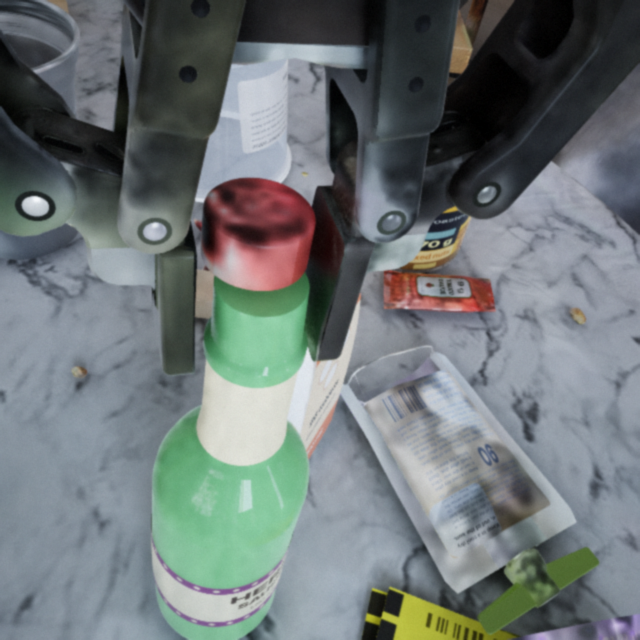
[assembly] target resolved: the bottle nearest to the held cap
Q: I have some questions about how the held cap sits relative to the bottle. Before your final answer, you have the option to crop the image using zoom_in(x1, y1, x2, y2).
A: zoom_in(180, 150, 380, 350)
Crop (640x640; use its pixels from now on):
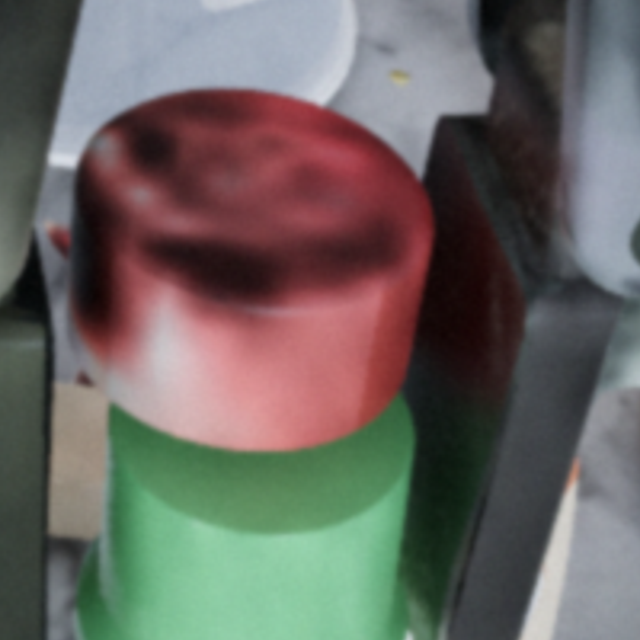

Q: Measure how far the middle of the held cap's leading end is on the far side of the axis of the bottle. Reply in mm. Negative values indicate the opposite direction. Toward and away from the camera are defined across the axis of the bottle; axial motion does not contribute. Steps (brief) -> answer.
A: Leading end at x=239, y=333, bottle at x=263, y=421
Gap along the axis ≈ 1.1 mm
Pushed straight on, it lands at x=238, y=344
Its miss has a component of 74.4 px farther from the camera
Scale that way ≈ 9.8 px/mm
Offset = 74.4 / 9.8 = 7.6 mm
Answer: 7.6

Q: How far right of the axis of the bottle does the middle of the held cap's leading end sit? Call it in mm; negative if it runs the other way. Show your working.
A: Leading end at x=239, y=333, bottle at x=263, y=421
Gap along the axis ≈ 1.1 mm
Pushed straight on, it lands at x=238, y=344
Its miss has a component of 31.1 px left
Scale that way ≈ 14.28 px/mm
Offset = 31.1 / 14.28 = 2.2 mm
Answer: -2.2

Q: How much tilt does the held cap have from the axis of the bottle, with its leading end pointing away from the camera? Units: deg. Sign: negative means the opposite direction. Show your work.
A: Leading end at x=239, y=333
10 mm back along its center line: x=256, y=221
If it were straight, that would be at x=246, y=224
The difference has a component of 3.6 px farther from the camera
At about 9.42 px/mm, that's 3.6 / 9.42 = 0.4 mm
Its upper end leans asin(0.4 / 10) = 2° that way, so its leading end points closer to the camera
Answer: -2

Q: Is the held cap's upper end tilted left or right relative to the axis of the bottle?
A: right
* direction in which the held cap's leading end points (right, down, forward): [-0.19, 0.69, 0.70]
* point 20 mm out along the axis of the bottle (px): x=283, y=192
